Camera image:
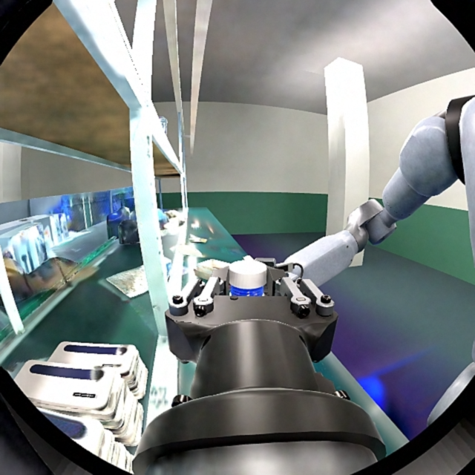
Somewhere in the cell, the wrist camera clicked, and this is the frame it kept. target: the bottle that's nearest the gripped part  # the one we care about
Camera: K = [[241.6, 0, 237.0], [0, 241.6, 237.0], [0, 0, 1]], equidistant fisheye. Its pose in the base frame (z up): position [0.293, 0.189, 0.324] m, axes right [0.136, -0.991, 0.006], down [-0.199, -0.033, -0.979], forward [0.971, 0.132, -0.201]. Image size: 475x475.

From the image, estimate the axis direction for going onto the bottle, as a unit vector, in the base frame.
[0.00, 0.00, -1.00]
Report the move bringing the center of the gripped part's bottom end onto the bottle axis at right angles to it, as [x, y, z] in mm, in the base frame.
[1.6, 0.5, 0.0]
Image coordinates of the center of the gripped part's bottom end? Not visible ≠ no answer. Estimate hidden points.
(247, 280)
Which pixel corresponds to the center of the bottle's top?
(247, 283)
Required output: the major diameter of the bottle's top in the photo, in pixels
31 px
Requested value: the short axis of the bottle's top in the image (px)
12 px
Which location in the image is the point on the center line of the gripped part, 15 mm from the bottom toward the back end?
(247, 266)
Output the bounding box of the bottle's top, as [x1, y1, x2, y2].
[231, 277, 262, 289]
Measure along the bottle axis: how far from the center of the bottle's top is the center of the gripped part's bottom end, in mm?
3.0 mm
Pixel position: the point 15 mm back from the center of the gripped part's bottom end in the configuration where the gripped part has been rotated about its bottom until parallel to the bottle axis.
(247, 266)
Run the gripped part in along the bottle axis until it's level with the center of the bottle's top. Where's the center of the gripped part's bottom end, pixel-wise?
(247, 283)
